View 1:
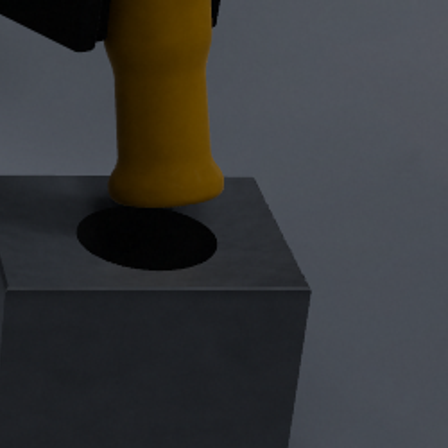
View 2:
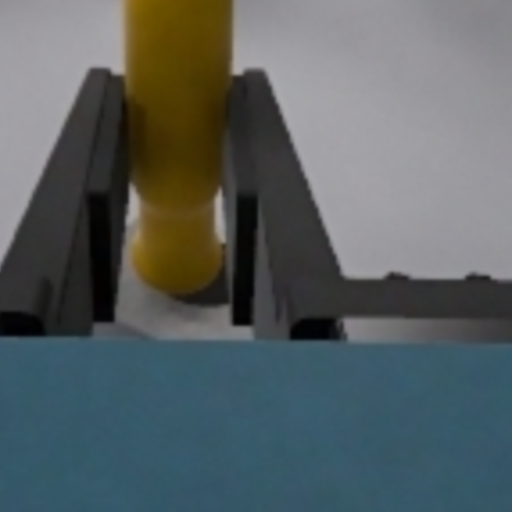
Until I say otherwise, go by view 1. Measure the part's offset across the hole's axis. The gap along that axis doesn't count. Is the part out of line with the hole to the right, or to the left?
right
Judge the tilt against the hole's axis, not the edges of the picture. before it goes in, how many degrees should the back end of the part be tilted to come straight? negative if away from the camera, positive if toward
+13.4°
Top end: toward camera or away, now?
away
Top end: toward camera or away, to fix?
toward
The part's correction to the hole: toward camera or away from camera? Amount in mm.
Toward camera, 6.2 mm.
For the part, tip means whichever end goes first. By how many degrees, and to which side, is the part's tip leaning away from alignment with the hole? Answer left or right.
9.4 degrees, right
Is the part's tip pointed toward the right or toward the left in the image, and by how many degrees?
Toward the right, 9.4°
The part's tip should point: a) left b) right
a
